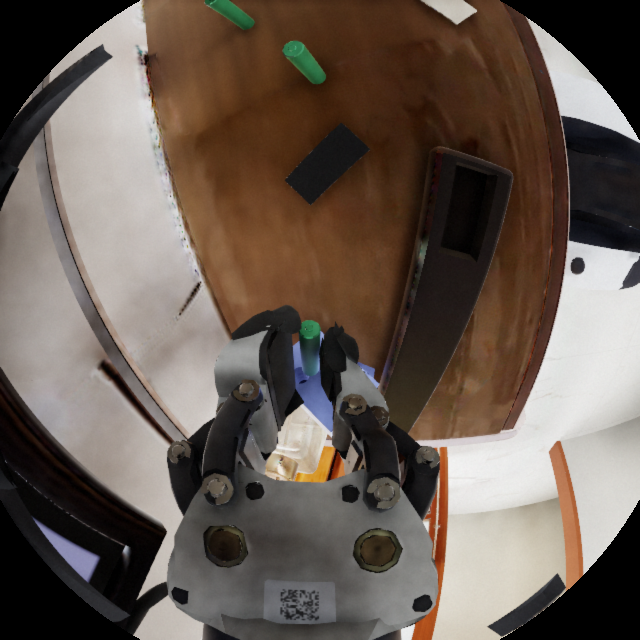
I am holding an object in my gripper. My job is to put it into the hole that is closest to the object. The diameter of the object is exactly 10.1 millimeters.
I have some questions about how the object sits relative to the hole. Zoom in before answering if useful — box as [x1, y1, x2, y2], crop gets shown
[250, 330, 350, 430]
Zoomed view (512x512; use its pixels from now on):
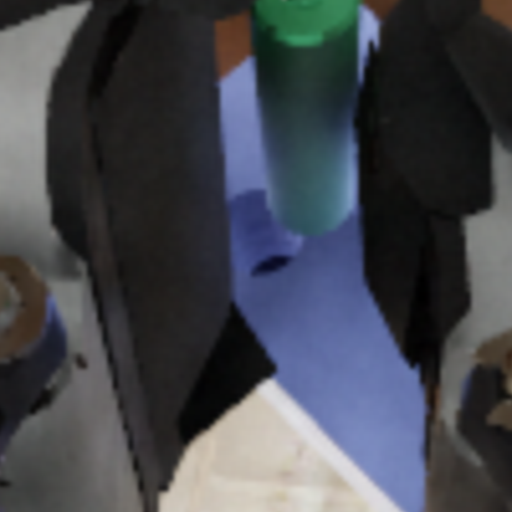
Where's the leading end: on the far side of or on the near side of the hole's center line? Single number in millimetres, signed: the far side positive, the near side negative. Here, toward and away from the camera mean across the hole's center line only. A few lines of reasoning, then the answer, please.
Leading end at (309, 197), hole at (258, 231)
Gap along the axis ≈ 4.2 mm
Pushed straight in, it lands at (312, 209)
Its miss has a component of 5.6 px to the far side
Scale that way ≈ 7.79 px/mm
Offset = 5.6 / 7.79 = 0.7 mm
Answer: 0.7
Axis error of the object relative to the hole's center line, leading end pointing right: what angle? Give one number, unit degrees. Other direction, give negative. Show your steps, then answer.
Leading end at (309, 197)
30 mm back along its center line: (306, 71)
If it were straight, that would be at (285, 91)
The difference has a component of 26.1 px right
At about 10.32 px/mm, that's 26.1 / 10.32 = 2.5 mm
Its rear end leans asin(2.5 / 30) = 5° that way, so its leading end points left
Answer: -5
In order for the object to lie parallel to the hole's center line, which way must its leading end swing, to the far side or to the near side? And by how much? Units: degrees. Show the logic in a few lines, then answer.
If it were straight, the object would be seen about 21° from end-on
It's seen about 24° from end-on
Its rear end leans 24 - 21 = 3° to the far side, so its leading end points to the near side
Answer: far side, 3 degrees
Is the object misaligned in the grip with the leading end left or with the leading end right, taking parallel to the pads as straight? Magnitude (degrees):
0 degrees
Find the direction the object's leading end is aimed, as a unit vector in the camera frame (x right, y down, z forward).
[-0.02, 0.58, 0.82]
